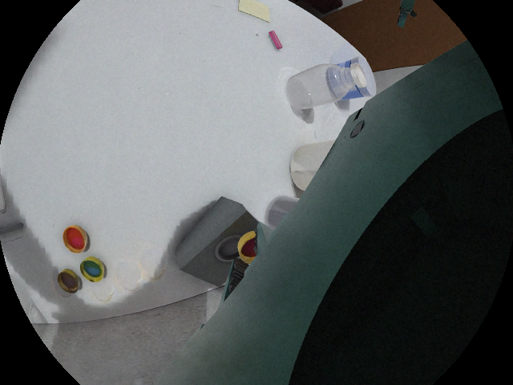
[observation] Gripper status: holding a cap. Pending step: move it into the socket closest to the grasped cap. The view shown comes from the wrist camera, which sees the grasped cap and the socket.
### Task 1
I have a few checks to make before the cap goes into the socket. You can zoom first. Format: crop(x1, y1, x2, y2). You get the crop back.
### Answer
crop(190, 170, 290, 270)
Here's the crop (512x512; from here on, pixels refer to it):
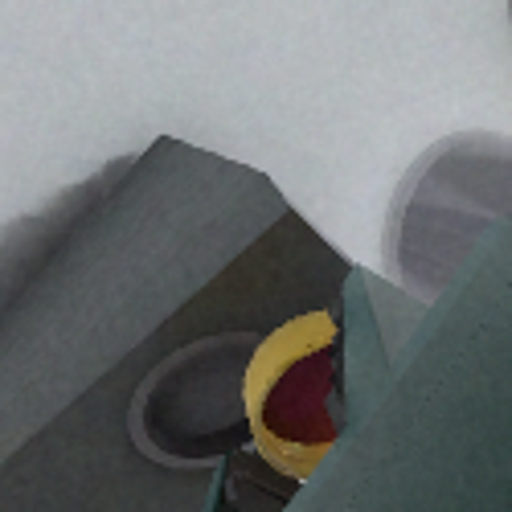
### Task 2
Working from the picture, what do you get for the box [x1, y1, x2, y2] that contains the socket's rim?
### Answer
[143, 344, 288, 458]
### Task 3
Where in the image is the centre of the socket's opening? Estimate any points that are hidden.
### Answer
(217, 404)
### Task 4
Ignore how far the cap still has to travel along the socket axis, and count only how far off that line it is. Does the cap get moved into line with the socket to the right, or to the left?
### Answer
left
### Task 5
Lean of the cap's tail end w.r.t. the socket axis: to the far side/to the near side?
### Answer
near side
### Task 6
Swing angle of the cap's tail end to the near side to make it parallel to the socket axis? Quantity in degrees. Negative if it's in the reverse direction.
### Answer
-11
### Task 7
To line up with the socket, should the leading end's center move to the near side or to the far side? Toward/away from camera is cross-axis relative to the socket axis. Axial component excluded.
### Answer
far side
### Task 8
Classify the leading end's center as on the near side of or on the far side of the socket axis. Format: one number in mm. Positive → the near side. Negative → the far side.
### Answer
14.4
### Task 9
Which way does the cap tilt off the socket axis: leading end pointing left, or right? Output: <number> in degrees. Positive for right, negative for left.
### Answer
2
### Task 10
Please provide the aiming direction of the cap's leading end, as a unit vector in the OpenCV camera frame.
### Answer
[-0.33, -0.28, 0.90]
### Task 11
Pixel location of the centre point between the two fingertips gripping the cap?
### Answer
(351, 413)
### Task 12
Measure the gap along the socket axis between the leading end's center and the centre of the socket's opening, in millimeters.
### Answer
18.4 mm
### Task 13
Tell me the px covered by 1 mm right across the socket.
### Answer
5.5
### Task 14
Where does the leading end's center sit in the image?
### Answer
(319, 375)
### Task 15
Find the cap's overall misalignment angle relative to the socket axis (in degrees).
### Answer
12 deg
